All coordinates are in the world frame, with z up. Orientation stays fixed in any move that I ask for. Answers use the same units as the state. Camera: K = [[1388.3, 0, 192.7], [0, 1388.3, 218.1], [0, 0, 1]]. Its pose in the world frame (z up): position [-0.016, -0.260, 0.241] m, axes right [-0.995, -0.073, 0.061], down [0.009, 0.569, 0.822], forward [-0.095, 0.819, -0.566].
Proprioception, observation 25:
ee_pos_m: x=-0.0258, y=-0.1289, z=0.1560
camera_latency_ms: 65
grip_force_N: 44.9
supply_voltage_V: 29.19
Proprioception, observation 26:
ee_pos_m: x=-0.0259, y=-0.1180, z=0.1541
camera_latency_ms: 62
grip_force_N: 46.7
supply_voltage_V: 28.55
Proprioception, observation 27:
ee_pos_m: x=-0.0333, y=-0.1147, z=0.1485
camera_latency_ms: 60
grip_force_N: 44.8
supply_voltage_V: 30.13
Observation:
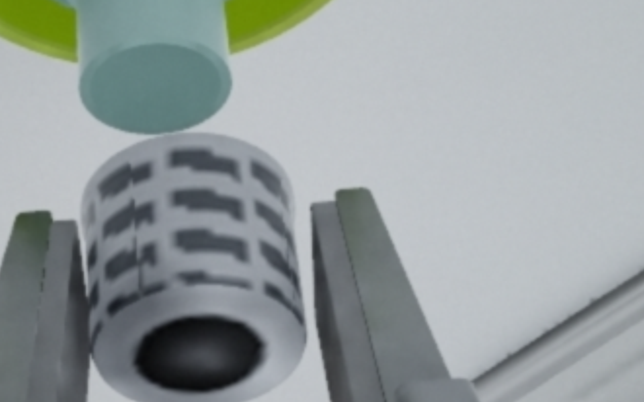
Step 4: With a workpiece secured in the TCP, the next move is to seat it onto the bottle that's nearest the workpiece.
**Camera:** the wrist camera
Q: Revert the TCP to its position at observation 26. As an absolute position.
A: x=-0.0259, y=-0.1180, z=0.1541

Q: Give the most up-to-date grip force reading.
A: 44.8 N
